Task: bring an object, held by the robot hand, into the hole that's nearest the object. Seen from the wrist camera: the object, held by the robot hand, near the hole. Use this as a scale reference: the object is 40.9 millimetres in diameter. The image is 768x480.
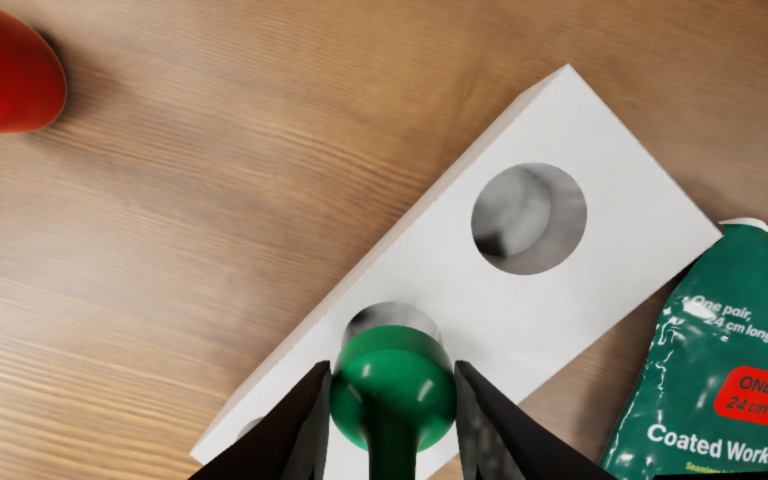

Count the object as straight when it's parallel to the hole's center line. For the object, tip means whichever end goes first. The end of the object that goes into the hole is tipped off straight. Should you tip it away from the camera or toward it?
away
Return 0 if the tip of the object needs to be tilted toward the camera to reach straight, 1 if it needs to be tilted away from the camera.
1
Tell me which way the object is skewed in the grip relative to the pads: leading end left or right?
right
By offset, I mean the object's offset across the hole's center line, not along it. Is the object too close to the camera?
Yes.
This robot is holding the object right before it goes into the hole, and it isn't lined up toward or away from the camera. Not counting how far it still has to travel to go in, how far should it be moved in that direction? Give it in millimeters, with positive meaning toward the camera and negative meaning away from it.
-2 mm
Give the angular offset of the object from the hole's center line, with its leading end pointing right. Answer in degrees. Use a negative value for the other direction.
-1
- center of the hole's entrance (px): (392, 349)
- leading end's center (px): (393, 376)
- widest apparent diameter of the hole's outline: 103 px
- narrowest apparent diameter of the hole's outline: 93 px
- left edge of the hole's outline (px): (341, 347)
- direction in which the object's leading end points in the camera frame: [0.03, -0.31, 0.95]
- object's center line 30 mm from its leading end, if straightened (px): (391, 449)
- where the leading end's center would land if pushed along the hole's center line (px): (393, 345)
